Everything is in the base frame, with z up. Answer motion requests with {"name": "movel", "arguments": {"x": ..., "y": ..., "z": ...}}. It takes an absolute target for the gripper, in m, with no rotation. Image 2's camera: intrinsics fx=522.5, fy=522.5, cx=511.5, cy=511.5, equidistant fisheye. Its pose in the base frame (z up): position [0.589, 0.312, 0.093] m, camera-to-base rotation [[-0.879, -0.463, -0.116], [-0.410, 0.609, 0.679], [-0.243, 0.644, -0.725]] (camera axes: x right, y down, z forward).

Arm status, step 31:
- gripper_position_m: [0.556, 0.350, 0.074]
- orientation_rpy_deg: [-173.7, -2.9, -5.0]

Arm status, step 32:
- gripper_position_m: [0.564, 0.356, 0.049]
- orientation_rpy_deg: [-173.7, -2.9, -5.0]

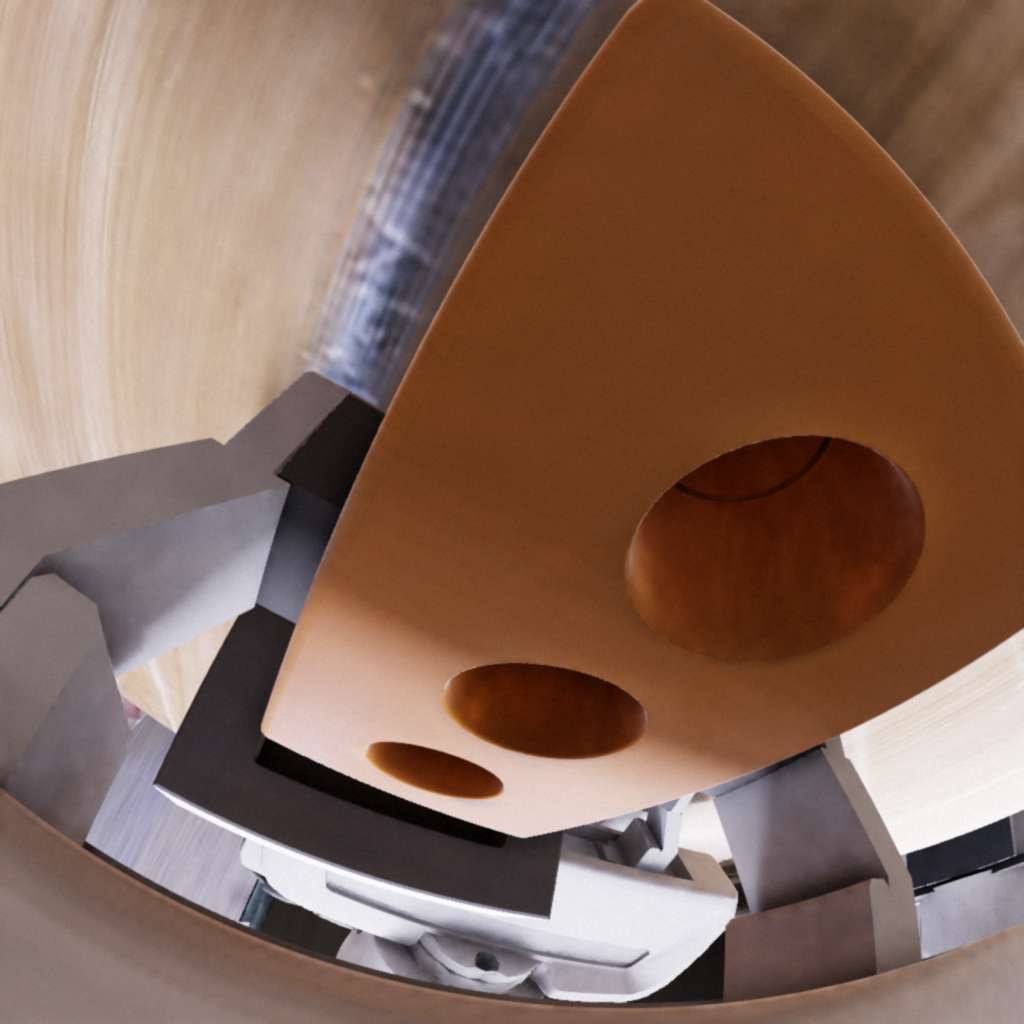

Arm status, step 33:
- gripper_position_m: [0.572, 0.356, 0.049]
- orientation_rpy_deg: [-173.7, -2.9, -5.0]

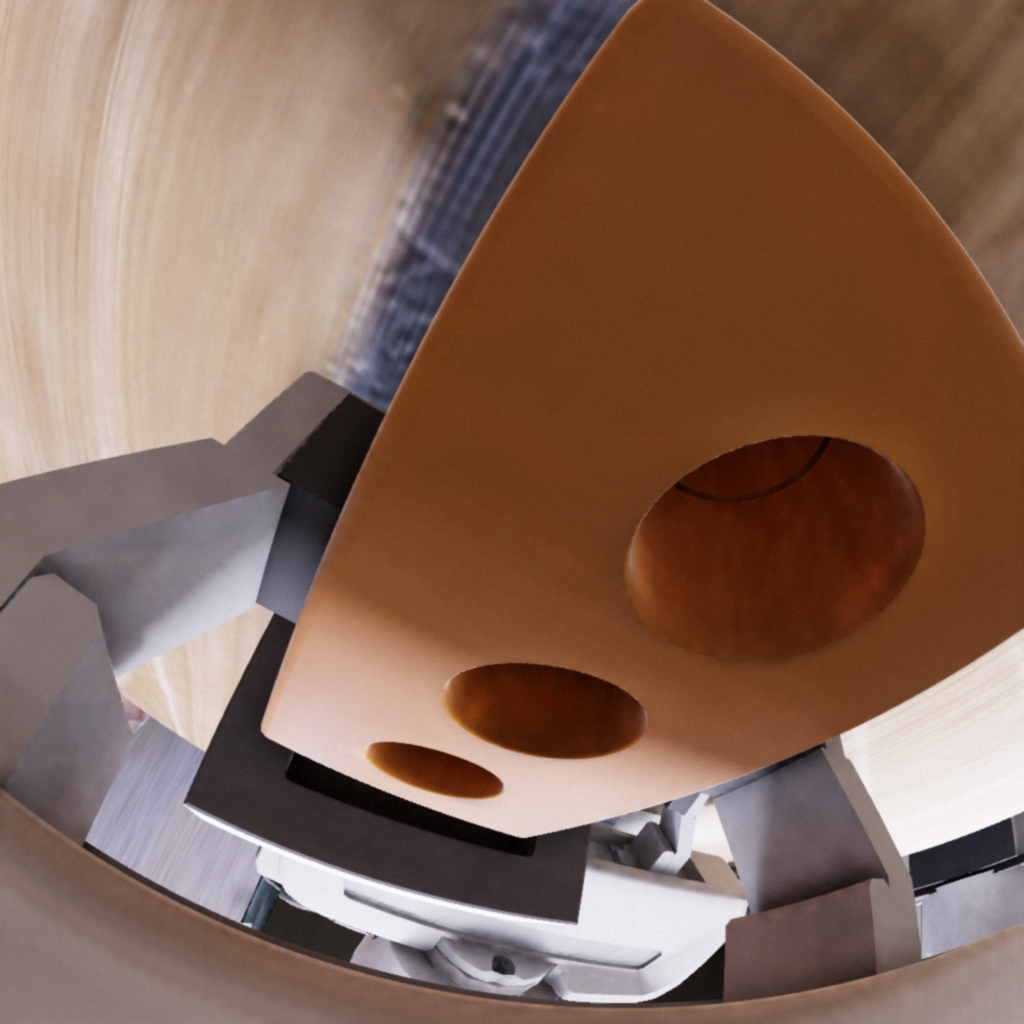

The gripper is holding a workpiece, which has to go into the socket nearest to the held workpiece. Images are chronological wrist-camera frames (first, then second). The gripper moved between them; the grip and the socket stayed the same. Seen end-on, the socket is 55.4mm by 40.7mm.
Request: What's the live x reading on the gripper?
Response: 0.572 m
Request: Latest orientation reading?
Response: [-173.7, -2.9, -5.0]
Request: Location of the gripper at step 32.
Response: [0.564, 0.356, 0.049]
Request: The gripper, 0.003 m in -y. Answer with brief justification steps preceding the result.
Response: Now at [0.572, 0.356, 0.049]
Move by [0.000, -0.003, 0.000]
x: 0.572 + 0.000 = 0.572
y: 0.356 - 0.003 = 0.353
z: 0.049 + 0.000 = 0.049
Final answer: {"name": "movel", "arguments": {"x": 0.572, "y": 0.353, "z": 0.049}}
